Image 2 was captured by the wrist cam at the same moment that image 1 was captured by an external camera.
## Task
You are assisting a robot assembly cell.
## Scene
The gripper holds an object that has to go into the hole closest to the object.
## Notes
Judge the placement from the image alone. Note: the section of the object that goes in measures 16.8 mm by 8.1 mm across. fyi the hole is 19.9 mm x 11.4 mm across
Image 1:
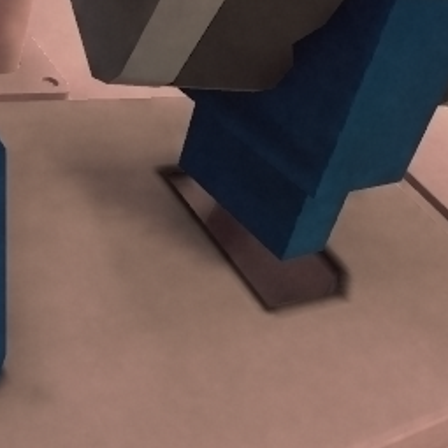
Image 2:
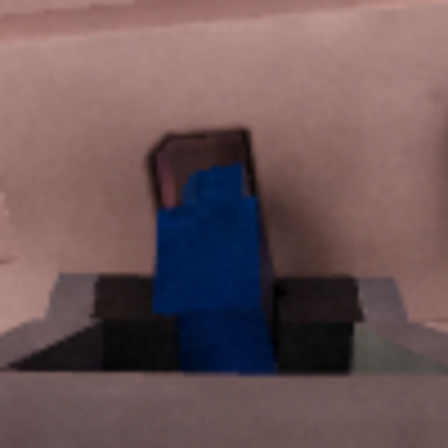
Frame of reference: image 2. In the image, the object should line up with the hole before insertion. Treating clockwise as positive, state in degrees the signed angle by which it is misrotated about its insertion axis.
-3.1°

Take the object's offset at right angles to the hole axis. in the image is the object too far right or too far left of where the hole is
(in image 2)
too far right

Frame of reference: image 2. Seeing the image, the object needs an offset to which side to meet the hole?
The left

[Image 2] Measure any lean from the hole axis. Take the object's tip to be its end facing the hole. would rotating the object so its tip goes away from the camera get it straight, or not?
yes

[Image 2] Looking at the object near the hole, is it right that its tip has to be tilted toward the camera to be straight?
No

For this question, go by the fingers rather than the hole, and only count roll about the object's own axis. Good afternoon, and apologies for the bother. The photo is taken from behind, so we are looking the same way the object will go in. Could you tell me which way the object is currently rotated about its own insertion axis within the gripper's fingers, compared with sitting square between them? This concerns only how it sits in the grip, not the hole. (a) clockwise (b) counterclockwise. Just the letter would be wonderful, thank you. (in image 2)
b

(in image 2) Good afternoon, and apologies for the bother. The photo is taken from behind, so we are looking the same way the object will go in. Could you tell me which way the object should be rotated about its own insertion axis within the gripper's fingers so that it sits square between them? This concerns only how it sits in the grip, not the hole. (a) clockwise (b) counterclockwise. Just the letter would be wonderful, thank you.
a
